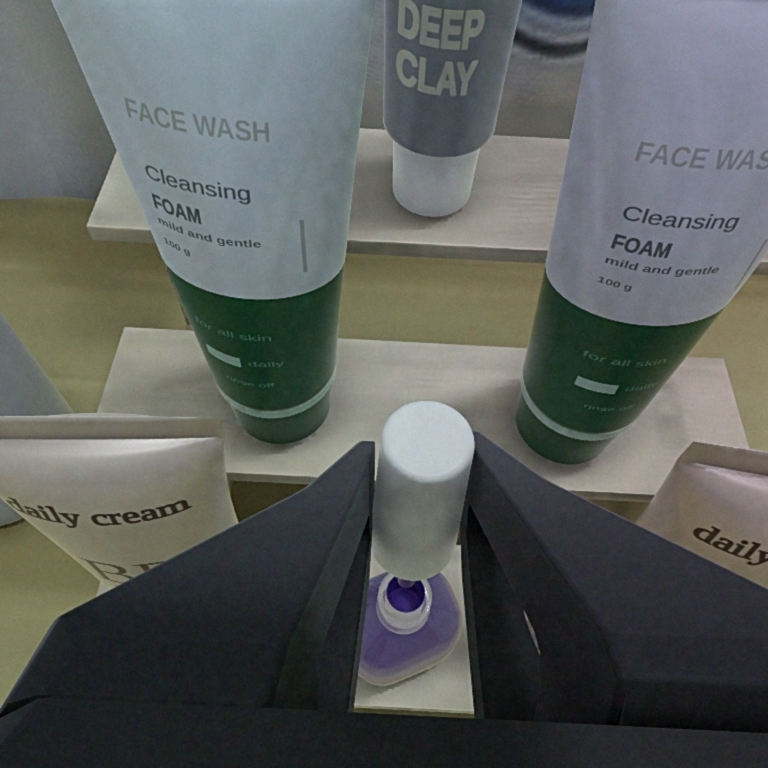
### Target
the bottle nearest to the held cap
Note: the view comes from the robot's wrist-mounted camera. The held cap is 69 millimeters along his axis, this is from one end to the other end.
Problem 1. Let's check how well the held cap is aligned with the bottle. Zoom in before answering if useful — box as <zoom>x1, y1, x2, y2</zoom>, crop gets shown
<zoom>350, 530, 470, 650</zoom>
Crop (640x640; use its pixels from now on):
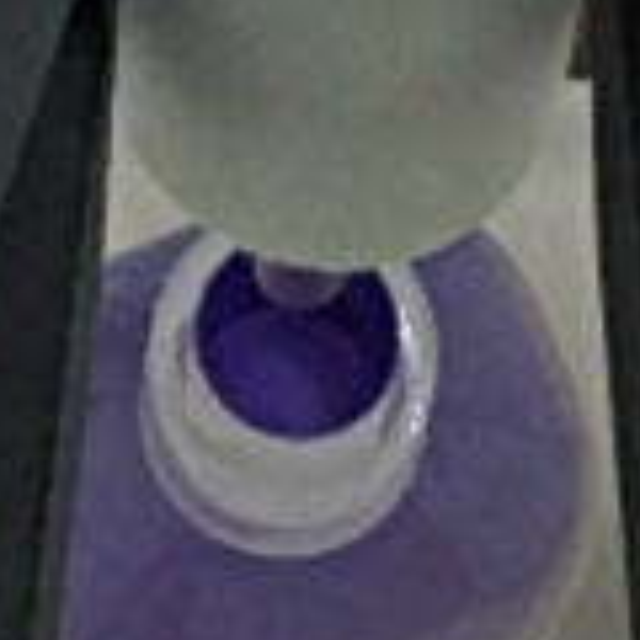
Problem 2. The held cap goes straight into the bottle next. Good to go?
Yes. It's lined up and straight, so slide it straight in.
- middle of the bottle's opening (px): (297, 332)
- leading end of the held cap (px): (298, 274)
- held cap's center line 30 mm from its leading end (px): (337, 21)
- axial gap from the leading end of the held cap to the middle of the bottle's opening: 2.8 mm
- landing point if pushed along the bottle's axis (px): (294, 292)
